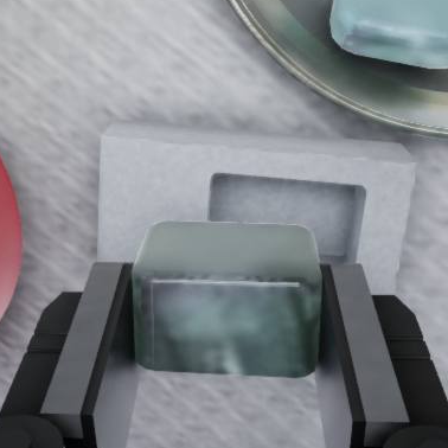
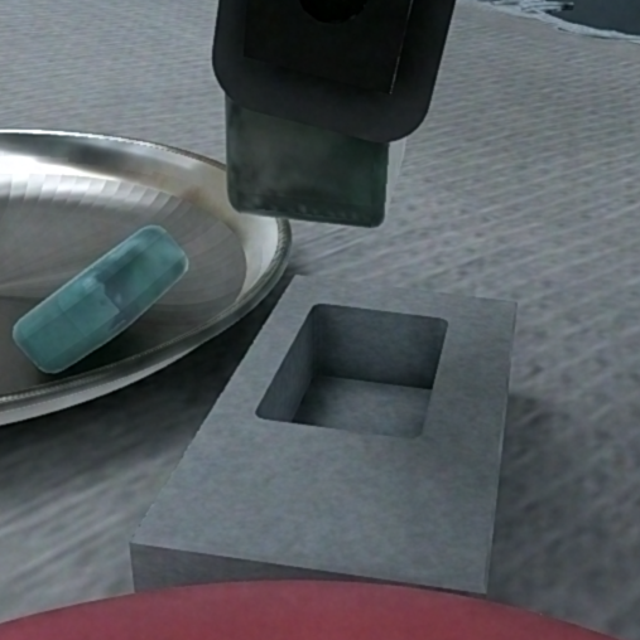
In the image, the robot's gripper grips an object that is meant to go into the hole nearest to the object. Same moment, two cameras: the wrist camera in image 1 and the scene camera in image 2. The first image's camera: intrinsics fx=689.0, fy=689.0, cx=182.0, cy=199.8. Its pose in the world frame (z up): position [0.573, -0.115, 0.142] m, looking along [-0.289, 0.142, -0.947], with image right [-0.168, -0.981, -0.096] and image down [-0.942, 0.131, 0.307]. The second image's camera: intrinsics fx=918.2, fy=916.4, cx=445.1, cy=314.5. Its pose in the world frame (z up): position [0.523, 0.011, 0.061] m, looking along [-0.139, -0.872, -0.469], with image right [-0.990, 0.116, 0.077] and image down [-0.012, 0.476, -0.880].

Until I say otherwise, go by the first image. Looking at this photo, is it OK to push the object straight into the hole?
Not yet. Turn the object 4° clockwise, as seen from its rear end. Shift the object 12 mm right and 5 mm to the far side. Then slide it straight in.
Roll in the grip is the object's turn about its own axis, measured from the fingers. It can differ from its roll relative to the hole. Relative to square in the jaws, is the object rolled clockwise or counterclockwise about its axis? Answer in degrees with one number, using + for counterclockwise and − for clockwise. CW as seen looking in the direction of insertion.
-1
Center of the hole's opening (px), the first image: (283, 226)
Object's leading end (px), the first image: (230, 264)
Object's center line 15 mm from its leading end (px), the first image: (227, 299)
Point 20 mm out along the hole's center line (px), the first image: (287, 259)
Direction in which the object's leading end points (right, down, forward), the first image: [0.10, -0.32, 0.94]
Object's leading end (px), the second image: (325, 185)
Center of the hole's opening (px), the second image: (361, 363)
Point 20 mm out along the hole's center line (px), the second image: (365, 248)
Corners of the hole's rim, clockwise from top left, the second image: (314, 302), (449, 319), (420, 440), (251, 417)
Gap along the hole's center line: 34 mm
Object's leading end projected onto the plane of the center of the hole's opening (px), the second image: (321, 401)
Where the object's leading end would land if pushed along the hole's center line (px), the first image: (234, 208)
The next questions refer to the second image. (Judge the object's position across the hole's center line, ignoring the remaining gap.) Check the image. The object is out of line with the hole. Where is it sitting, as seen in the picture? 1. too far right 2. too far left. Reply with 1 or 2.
2
